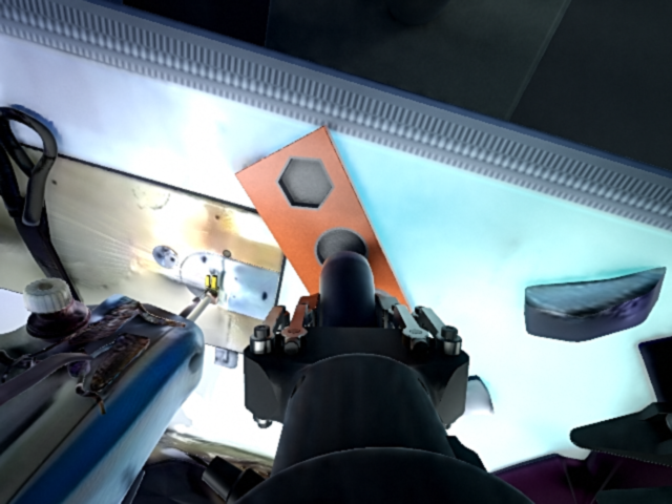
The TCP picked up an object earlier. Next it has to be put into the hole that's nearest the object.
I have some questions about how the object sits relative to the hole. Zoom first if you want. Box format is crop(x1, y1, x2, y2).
crop(310, 200, 440, 330)
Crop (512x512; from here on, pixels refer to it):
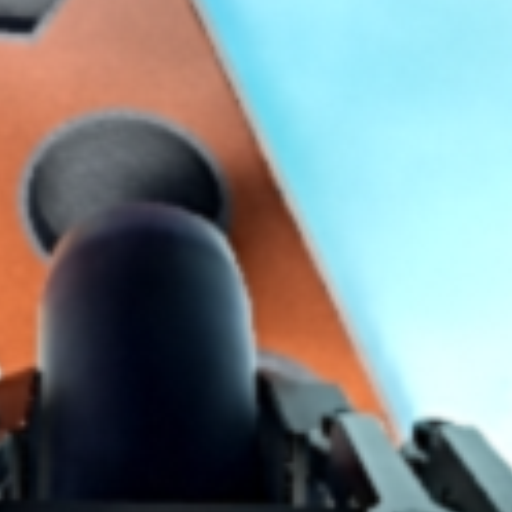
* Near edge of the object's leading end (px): (158, 199)
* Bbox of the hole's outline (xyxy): [27, 118, 222, 291]
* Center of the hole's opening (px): (124, 208)
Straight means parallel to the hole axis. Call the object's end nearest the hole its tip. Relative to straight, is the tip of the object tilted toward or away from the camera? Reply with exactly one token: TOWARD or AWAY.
TOWARD
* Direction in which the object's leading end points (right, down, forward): [0.00, -0.61, 0.79]
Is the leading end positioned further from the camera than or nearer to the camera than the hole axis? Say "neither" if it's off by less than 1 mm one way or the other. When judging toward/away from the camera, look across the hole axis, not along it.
Further
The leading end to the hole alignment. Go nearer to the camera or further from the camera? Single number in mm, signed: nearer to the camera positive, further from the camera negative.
+8.6
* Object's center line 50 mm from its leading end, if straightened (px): (118, 416)
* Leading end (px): (142, 272)
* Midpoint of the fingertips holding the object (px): (144, 380)
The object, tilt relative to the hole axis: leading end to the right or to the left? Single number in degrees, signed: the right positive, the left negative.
-7.9
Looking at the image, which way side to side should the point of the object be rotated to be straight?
Right
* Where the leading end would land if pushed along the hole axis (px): (146, 246)
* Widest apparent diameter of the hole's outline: 196 px
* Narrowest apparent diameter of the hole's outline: 171 px
